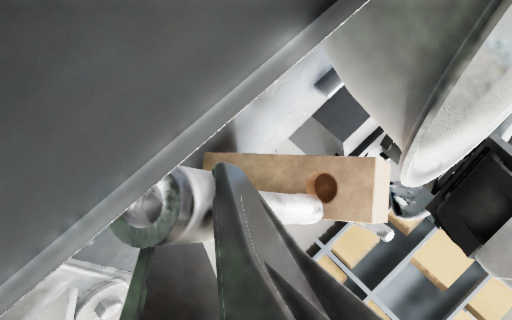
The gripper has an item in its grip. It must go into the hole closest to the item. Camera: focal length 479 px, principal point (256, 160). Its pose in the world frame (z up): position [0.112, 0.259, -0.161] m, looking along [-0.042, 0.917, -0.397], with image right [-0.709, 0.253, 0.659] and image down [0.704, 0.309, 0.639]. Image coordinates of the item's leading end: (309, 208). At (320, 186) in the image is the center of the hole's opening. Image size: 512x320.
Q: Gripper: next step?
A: Tilt the item's tail end 5.0° away from the viewer, pivoting on its leading end. Shift the item 10.2 mm toward the top of the picture and 3.6 mm toward the viewer. Then slide it straight in.

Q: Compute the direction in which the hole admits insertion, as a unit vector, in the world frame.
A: [-0.28, 0.96, 0.00]

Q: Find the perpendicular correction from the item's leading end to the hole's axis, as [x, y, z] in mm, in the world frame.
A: [-9.9, -2.9, -3.3]

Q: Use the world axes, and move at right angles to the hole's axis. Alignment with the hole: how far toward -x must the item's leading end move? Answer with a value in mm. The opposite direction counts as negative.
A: 9.9

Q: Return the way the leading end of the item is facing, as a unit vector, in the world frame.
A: [-0.22, 0.97, -0.06]
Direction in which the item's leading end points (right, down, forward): [0.36, 0.10, 0.93]
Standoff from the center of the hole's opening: 2.9 mm
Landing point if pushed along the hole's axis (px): (311, 208)
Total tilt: 5.0°
